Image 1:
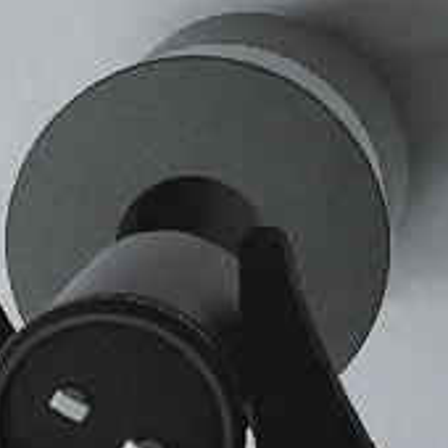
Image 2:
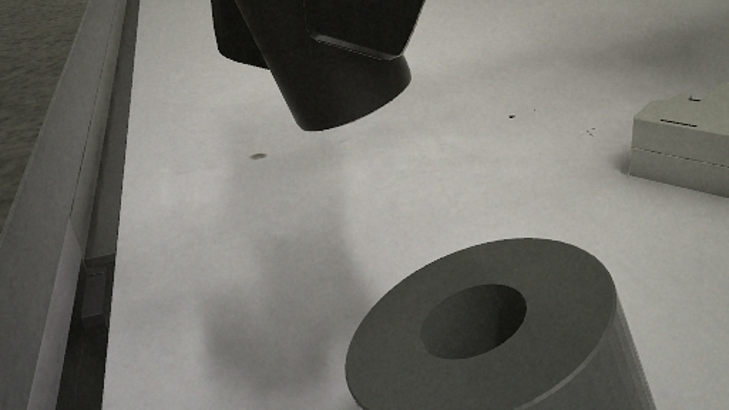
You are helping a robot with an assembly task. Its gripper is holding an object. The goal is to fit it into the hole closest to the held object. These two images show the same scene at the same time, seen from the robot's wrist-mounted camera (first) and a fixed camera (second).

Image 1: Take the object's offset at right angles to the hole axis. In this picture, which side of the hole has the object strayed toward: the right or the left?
It has strayed toward the right.

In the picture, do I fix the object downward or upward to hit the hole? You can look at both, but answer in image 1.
Fix it downward in the picture.
